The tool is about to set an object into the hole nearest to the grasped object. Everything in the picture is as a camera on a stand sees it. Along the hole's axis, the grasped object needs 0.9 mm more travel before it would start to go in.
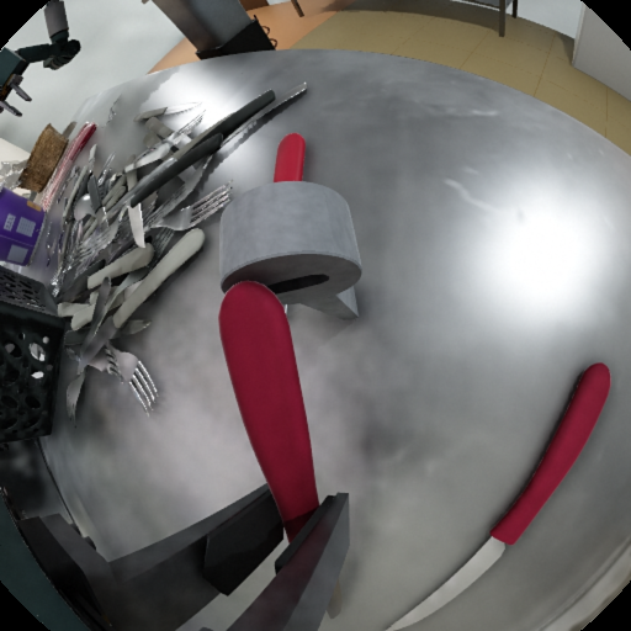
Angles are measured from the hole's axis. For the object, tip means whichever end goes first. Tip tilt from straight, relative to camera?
21° toward the camera.

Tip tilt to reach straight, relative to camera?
21° away from the camera.

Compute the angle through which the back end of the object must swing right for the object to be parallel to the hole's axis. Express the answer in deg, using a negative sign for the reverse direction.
-5

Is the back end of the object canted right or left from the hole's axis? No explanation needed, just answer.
right

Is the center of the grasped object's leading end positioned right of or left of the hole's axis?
left

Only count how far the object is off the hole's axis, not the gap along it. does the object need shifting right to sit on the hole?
yes

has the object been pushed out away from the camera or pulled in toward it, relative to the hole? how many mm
pulled in toward the camera, 8.8 mm
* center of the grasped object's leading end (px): (244, 281)
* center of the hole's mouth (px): (292, 285)
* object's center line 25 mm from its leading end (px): (262, 374)
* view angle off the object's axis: 89 degrees
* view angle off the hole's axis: 70 degrees
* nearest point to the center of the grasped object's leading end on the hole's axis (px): (292, 288)
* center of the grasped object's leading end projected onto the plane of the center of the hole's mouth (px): (243, 277)
